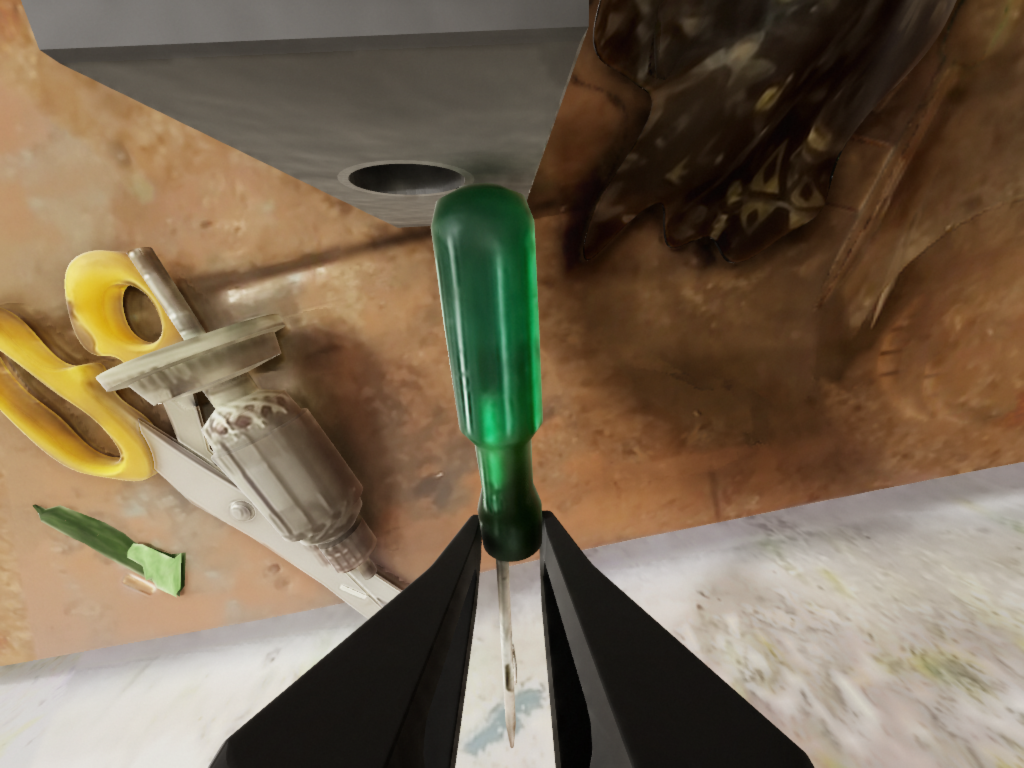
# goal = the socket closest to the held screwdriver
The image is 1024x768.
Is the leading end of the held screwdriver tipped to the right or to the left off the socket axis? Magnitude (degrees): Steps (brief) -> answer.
Leading end at (479, 186)
50 mm back along its center line: (497, 397)
If it were straight, that would be at (494, 398)
The difference has a component of 3.6 px to the right
At about 3.74 px/mm, that's 3.6 / 3.74 = 1.0 mm
Its rear end leans asin(1.0 / 50) = 1° that way, so its leading end points to the left
Final answer: left, 1°

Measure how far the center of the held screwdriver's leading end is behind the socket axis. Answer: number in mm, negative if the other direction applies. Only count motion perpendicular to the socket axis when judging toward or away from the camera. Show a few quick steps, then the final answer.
Leading end at (479, 186), socket at (409, 181)
Gap along the axis ≈ 3.1 mm
Pushed straight in, it lands at (478, 170)
Its miss has a component of 10.2 px toward the viewer
Scale that way ≈ 1.26 px/mm
Offset = 10.2 / 1.26 = 8.1 mm
Final answer: -8.1
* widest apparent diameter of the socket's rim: 117 px
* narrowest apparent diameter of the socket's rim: 31 px
